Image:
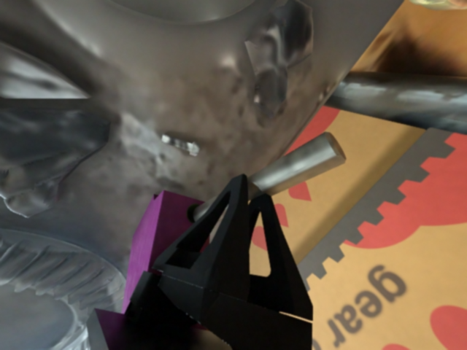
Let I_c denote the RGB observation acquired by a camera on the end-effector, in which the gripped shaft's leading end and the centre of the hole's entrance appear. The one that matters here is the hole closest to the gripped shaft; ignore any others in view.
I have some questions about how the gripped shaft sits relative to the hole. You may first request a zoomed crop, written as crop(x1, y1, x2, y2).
crop(150, 160, 250, 260)
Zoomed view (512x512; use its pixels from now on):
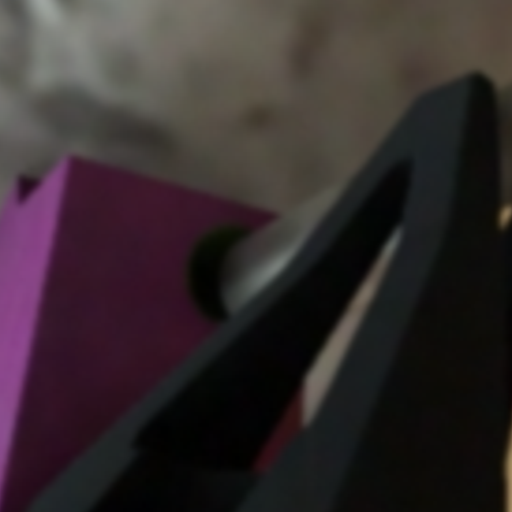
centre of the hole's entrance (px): [239, 279]
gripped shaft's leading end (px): [261, 288]
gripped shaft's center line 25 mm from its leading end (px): [342, 247]
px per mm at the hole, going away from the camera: 4.5
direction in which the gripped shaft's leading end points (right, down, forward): [-0.67, 0.43, 0.60]
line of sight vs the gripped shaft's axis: 38°
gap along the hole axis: 1.5 mm
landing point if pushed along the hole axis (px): [257, 291]
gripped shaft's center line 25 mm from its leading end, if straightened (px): [335, 243]

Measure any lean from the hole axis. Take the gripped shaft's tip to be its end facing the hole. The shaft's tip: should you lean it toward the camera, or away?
away

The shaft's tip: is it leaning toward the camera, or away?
toward

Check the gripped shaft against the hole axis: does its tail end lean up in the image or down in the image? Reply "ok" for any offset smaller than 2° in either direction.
down

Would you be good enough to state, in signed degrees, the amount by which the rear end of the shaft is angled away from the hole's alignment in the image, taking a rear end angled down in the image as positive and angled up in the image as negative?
+3°

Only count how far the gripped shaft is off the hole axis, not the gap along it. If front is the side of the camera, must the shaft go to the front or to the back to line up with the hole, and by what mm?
To the front, 2.1 mm.

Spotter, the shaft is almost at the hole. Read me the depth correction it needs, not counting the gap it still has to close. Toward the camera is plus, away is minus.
+2.1 mm
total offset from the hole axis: 4.4 mm
